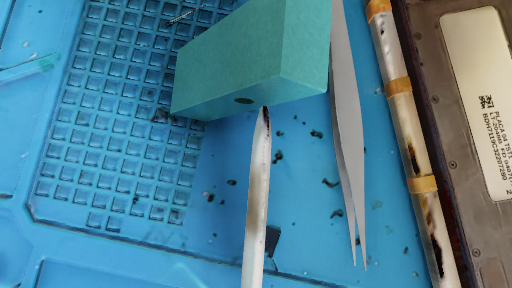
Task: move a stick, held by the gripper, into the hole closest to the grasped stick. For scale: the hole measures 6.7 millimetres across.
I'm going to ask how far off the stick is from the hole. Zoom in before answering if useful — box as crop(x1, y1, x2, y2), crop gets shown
crop(200, 90, 300, 190)
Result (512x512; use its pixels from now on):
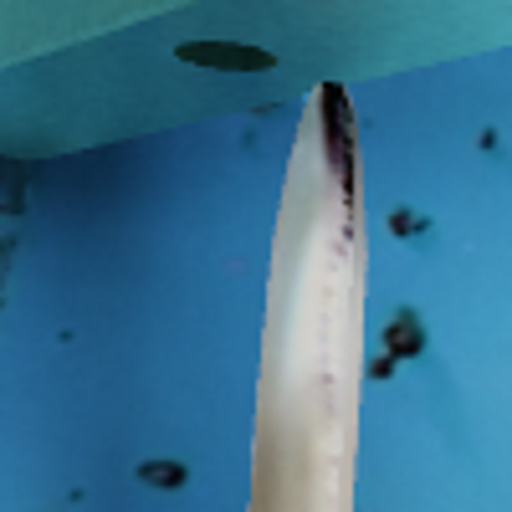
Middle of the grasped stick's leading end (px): (331, 86)
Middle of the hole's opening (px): (226, 56)
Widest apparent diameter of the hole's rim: 106 px
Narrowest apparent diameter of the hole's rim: 28 px
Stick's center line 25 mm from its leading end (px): (300, 498)
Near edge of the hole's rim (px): (225, 41)
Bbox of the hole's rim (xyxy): [173, 41, 279, 71]
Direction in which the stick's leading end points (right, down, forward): [0.08, -0.99, 0.14]
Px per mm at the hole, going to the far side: 4.2
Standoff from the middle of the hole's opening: 2 mm
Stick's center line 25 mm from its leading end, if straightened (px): (296, 498)
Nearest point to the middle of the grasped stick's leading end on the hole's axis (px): (223, 90)
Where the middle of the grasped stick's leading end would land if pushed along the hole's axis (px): (334, 51)
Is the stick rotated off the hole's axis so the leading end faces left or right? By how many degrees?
0 deg
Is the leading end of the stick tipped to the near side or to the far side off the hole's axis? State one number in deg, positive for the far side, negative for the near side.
0
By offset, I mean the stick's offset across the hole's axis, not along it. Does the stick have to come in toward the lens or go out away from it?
out
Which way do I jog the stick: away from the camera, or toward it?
away
